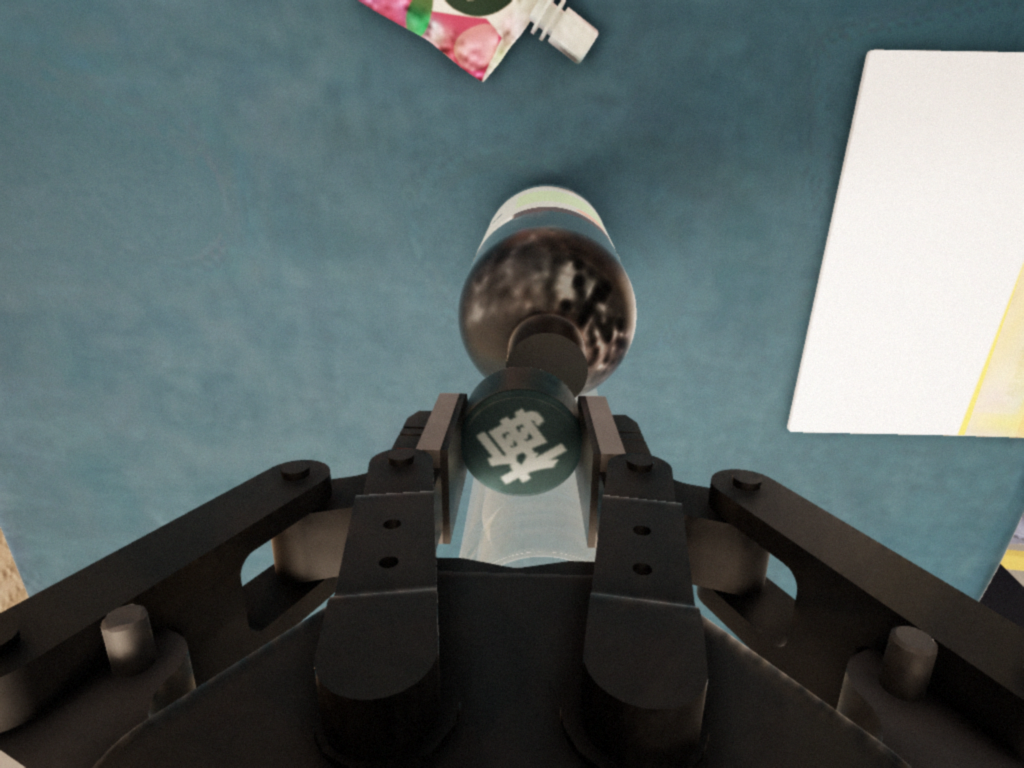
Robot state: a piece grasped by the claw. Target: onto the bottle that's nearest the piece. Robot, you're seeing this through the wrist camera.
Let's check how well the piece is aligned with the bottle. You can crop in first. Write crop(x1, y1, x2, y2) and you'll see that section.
crop(400, 240, 650, 490)
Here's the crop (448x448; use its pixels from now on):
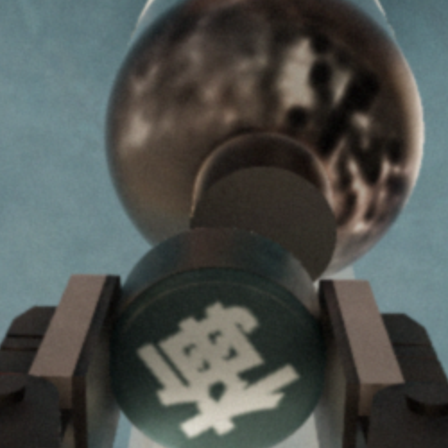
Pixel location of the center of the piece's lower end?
(218, 319)
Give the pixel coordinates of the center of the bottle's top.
(262, 236)
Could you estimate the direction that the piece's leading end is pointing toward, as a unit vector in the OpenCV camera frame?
[0.03, -0.42, 0.91]
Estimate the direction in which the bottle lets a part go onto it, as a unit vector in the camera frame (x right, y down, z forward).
[0.05, -0.42, 0.91]
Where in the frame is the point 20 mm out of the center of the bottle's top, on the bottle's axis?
(263, 290)
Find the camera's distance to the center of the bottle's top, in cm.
18.0 cm
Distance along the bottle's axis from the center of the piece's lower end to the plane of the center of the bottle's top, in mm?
23 mm
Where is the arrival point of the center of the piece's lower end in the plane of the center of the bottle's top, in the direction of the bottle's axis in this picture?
(223, 255)
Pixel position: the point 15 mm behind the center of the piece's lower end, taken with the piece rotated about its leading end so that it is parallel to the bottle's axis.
(215, 372)
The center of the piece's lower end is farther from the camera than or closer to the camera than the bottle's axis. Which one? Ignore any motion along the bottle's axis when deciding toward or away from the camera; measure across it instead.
farther
